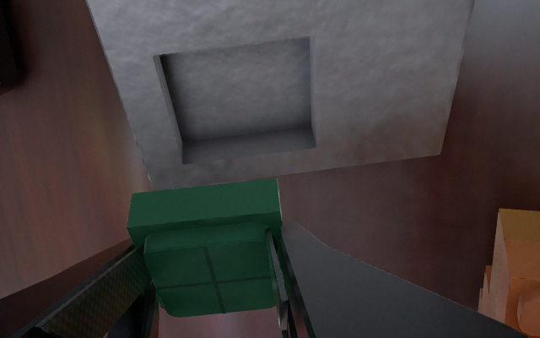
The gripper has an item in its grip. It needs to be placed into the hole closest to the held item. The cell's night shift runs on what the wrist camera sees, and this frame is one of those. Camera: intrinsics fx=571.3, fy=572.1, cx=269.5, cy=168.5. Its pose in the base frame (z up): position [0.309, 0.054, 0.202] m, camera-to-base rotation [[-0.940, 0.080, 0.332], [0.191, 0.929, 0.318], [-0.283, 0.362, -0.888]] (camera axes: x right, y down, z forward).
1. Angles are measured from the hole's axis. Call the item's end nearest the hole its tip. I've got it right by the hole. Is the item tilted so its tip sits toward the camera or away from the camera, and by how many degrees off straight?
Tip away from the camera, 3°
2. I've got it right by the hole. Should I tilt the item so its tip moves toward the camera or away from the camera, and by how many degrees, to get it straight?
Tip toward the camera, 3°
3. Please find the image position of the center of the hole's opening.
[242, 106]
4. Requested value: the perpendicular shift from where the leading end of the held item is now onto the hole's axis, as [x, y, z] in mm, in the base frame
[-12.6, -12.1, 3.3]
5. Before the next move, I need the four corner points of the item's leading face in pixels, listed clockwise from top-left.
[131, 193], [277, 177], [287, 263], [164, 276]
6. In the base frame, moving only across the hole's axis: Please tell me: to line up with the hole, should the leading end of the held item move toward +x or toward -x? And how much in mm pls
13 mm -x
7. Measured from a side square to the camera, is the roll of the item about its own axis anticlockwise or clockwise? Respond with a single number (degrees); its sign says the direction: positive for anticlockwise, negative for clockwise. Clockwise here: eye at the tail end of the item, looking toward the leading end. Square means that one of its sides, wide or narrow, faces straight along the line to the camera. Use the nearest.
10
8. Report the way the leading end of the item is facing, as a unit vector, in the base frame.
[0.23, -0.44, -0.87]
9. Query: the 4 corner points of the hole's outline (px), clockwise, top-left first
[152, 55], [314, 35], [316, 147], [182, 164]
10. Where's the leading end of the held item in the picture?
[215, 231]
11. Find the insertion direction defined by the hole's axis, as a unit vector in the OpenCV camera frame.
[-0.11, -0.74, 0.66]
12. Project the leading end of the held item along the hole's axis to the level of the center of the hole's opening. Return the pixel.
[211, 153]
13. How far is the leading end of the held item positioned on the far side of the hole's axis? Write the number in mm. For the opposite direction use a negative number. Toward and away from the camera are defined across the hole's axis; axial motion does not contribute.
15
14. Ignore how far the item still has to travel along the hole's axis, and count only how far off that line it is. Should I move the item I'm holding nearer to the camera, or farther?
I should move it nearer.
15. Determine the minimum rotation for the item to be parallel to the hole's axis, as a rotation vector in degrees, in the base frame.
[-4, -2, 0]
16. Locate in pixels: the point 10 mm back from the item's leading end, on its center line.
[215, 266]
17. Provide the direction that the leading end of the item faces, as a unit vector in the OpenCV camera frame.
[-0.06, -0.71, 0.71]
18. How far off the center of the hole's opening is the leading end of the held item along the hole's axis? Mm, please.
25 mm
